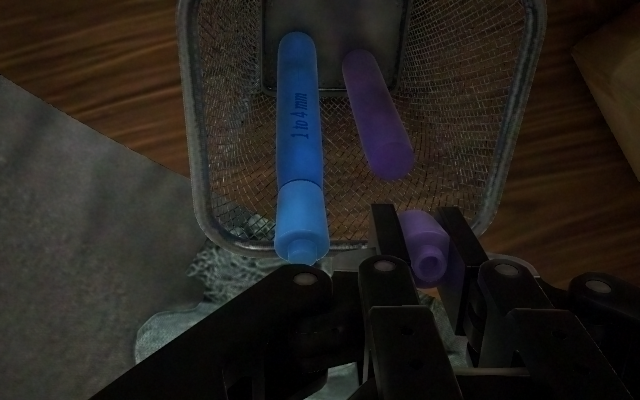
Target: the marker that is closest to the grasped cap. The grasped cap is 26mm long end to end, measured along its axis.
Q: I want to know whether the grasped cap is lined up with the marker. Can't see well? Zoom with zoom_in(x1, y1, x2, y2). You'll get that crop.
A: zoom_in(240, 90, 540, 390)
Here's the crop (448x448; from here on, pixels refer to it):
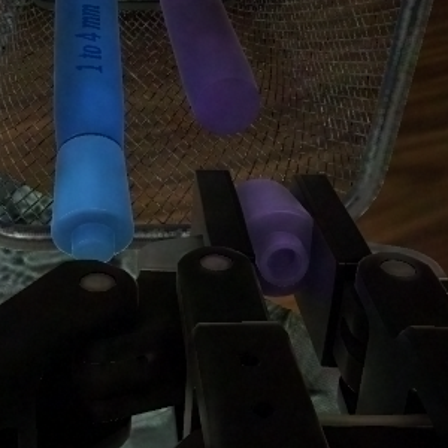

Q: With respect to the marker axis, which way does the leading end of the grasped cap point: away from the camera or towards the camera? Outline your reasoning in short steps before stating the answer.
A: If it were straight, the grasped cap would be seen about 40° from end-on
It's seen about 23° from end-on
Its tail end leans 40 - 23 = 17° towards the camera, so its leading end points away from the camera
=> Away

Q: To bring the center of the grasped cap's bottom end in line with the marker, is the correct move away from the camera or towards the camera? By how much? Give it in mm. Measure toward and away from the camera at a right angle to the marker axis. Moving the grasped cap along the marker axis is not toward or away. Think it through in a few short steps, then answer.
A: Leading end at (257, 213), marker at (227, 107)
Gap along the axis ≈ 28.5 mm
Pushed straight on, it lands at (235, 139)
Its miss has a component of 32.7 px away from the camera
Scale that way ≈ 3.57 px/mm
Offset = 32.7 / 3.57 = 9.2 mm
=> Towards, 9.2 mm

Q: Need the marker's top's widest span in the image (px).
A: 68 px

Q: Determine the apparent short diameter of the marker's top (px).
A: 57 px

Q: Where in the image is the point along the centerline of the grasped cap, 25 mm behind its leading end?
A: (281, 262)

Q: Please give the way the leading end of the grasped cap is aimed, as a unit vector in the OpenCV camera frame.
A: [-0.01, -0.30, 0.95]

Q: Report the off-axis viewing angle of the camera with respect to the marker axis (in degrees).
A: 32°

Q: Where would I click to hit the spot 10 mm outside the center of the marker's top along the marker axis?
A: (234, 130)

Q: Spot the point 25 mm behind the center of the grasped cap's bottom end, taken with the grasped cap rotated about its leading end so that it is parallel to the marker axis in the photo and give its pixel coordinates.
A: (283, 297)
